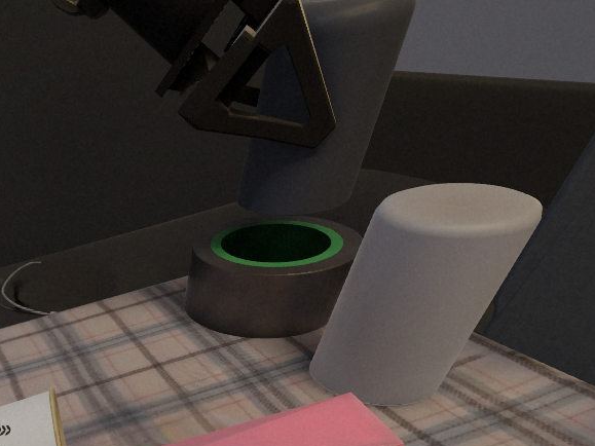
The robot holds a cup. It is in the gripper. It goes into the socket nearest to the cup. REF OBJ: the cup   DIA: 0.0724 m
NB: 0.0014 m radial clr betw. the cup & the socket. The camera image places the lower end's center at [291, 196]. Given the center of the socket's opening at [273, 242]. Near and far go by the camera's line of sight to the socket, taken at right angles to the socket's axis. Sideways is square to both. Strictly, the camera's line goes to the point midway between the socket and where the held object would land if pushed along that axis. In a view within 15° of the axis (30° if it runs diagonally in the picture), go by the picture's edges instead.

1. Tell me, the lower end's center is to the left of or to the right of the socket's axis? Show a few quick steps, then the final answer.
Lower end at [291, 196], socket at [273, 242]
Gap along the axis ≈ 30.8 mm
Pushed straight in, it lands at [278, 241]
Its miss has a component of 4.5 px right
Scale that way ≈ 1.46 px/mm
Offset = 4.5 / 1.46 = 3.1 mm
So: Right
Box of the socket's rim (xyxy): [220, 223, 331, 262]
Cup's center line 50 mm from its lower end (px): [315, 111]
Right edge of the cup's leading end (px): [350, 195]
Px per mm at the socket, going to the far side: 0.5
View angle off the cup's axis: 72°
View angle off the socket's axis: 69°
